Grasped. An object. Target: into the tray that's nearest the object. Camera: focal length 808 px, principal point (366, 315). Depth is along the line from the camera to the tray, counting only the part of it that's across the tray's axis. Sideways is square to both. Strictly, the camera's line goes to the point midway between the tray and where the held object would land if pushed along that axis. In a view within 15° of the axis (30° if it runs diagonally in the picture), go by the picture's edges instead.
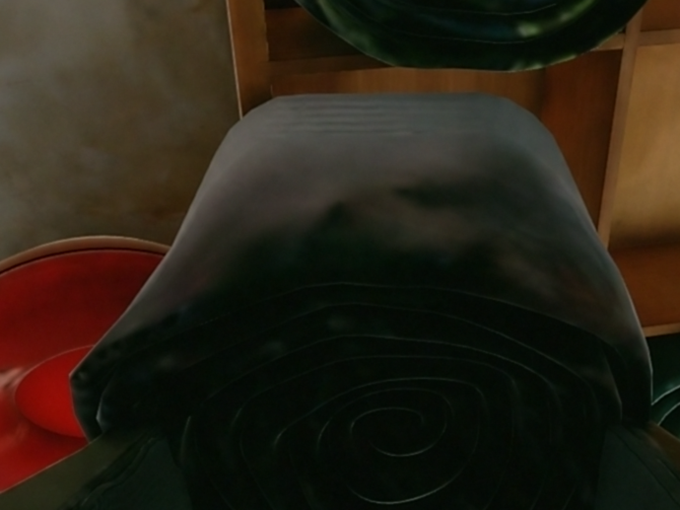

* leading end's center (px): (385, 261)
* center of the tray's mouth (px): (447, 224)
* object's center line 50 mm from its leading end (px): (383, 403)
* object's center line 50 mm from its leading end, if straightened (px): (439, 397)
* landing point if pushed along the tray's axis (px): (374, 232)

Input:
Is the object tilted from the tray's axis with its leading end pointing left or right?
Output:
right

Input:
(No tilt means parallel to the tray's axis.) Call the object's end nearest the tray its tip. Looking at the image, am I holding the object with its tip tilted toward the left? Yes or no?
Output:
No
